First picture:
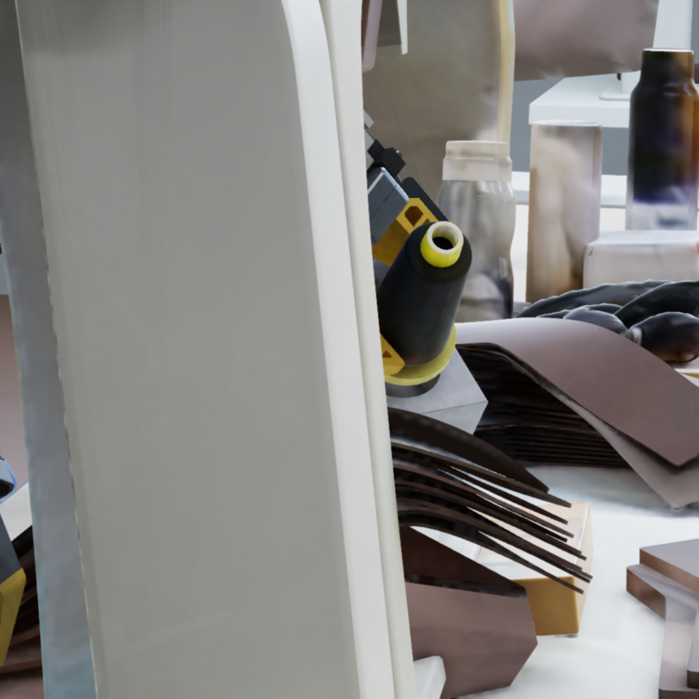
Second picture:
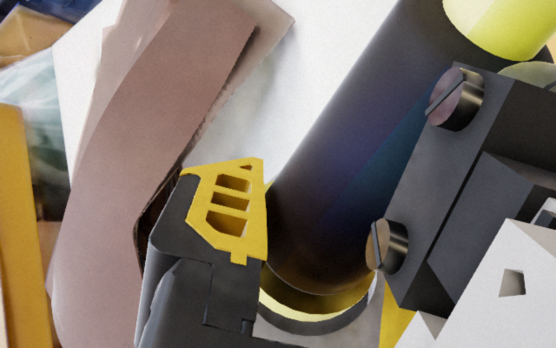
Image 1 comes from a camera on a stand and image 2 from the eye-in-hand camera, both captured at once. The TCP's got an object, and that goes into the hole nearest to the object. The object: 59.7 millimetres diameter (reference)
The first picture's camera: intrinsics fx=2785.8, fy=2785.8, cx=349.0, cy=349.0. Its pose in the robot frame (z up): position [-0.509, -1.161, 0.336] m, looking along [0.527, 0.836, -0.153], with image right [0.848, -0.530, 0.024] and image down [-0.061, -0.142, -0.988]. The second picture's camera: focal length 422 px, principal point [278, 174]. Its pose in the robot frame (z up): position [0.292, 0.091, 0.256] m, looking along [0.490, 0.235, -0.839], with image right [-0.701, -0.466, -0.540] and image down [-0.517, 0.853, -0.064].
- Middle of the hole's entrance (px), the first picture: [390, 357]
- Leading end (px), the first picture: [402, 337]
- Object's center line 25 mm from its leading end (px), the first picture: [410, 319]
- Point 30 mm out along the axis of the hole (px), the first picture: [405, 322]
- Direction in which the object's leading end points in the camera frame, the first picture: [-0.16, 0.41, 0.90]
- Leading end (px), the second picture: [302, 248]
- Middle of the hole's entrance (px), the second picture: [308, 265]
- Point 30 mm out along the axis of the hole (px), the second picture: [308, 237]
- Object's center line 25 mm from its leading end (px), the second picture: [325, 221]
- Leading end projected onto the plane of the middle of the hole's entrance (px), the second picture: [302, 262]
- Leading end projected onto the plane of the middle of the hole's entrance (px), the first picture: [394, 356]

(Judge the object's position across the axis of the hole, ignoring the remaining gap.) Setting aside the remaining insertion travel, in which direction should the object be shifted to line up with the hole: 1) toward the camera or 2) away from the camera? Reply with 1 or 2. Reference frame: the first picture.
1

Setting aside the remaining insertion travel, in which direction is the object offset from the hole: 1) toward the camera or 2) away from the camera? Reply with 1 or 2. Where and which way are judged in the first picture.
2

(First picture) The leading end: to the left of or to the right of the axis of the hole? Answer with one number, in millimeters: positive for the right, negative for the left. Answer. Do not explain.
1.6

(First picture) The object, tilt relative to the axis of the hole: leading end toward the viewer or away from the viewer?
Away

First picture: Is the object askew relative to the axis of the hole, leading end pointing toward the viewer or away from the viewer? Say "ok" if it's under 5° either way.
Away
